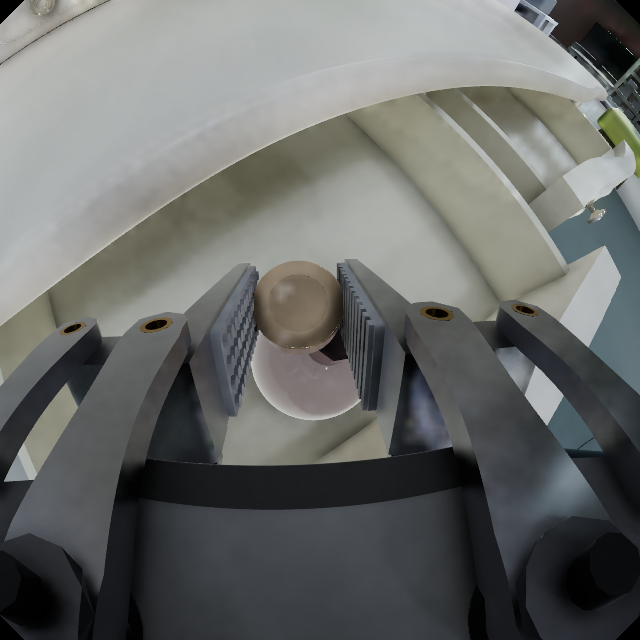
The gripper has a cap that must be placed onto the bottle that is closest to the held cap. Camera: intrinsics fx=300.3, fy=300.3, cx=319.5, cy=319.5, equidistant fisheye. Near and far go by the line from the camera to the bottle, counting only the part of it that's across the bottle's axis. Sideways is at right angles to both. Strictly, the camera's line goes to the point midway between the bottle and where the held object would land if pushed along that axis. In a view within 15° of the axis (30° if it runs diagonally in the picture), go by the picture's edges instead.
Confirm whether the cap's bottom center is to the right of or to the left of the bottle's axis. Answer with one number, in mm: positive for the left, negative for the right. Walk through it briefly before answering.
Bottom at (299, 314), bottle at (340, 329)
Gap along the axis ≈ 4.4 mm
Pushed straight on, it lands at (298, 317)
Its miss has a component of 42.4 px to the left
Scale that way ≈ 2.7 px/mm
Offset = 42.4 / 2.7 = 15.7 mm
Final answer: 15.7

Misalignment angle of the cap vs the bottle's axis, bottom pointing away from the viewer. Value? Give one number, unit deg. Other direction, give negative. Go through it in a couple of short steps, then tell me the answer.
Bottom at (299, 314)
10 mm back along its center line: (298, 306)
If it were straight, that would be at (301, 306)
The difference has a component of 1.4 px toward the viewer
At about 2.98 px/mm, that's 1.4 / 2.98 = 0.5 mm
Its back end leans asin(0.5 / 10) = 3° that way, so its bottom points away from the viewer
Final answer: 3

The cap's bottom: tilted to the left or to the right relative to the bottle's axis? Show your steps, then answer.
Bottom at (299, 314)
10 mm back along its center line: (298, 306)
If it were straight, that would be at (301, 306)
The difference has a component of 2.4 px to the left
At about 3.08 px/mm, that's 2.4 / 3.08 = 0.8 mm
Its back end leans asin(0.8 / 10) = 5° that way, so its bottom points to the right
Final answer: Right

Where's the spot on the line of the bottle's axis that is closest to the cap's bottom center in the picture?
(342, 327)
